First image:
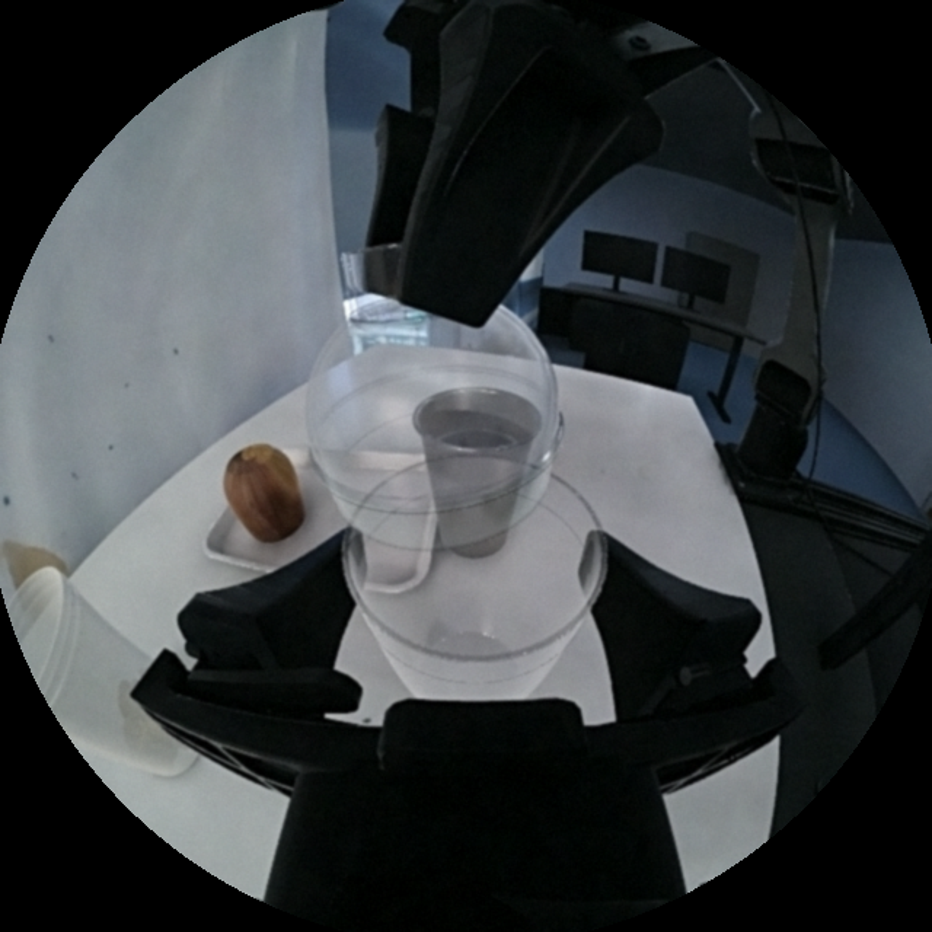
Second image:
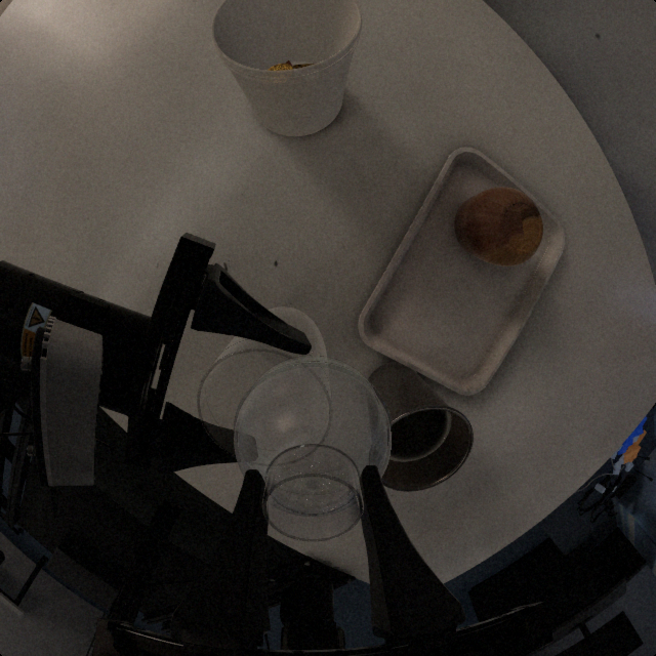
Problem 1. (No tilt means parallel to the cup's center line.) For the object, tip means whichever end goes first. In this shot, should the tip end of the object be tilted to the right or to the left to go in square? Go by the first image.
It should be tilted to the left.

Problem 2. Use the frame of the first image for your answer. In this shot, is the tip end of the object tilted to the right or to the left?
It's tilted to the right.

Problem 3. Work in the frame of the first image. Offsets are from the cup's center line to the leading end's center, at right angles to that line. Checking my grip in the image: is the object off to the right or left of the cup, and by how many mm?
Left, 11.8 mm

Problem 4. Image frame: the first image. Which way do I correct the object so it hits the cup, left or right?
right

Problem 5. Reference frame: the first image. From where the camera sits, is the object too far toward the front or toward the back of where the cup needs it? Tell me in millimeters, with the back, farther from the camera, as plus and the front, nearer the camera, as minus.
+28.6 mm
